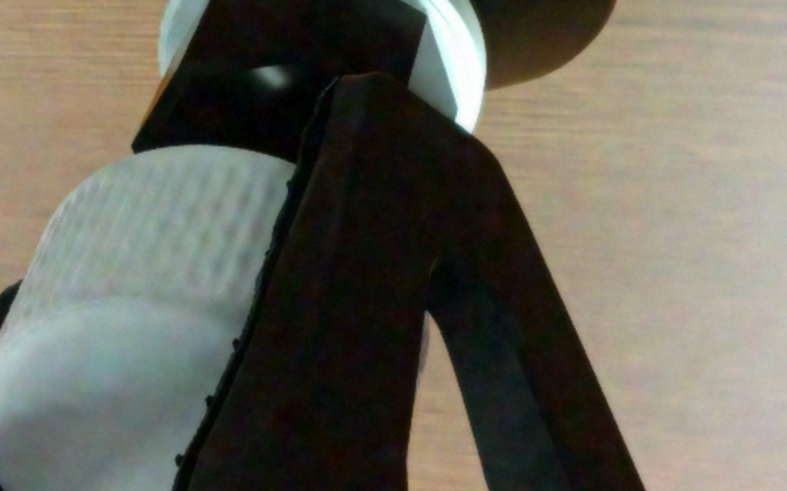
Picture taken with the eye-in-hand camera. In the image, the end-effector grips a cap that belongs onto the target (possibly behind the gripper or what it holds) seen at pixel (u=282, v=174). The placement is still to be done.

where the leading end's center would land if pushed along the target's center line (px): (270, 198)
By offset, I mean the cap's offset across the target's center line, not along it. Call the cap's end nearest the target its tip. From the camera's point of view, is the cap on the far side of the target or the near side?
The far side
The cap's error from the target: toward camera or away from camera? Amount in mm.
Away from camera, 2.8 mm.
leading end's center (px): (231, 307)
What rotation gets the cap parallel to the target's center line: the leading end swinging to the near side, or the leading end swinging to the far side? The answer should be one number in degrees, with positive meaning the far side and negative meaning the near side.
-1
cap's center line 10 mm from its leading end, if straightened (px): (198, 399)
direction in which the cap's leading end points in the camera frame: [0.17, -0.52, 0.84]
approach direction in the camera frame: [0.18, -0.53, 0.83]
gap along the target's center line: 13.5 mm
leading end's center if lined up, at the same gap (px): (243, 283)
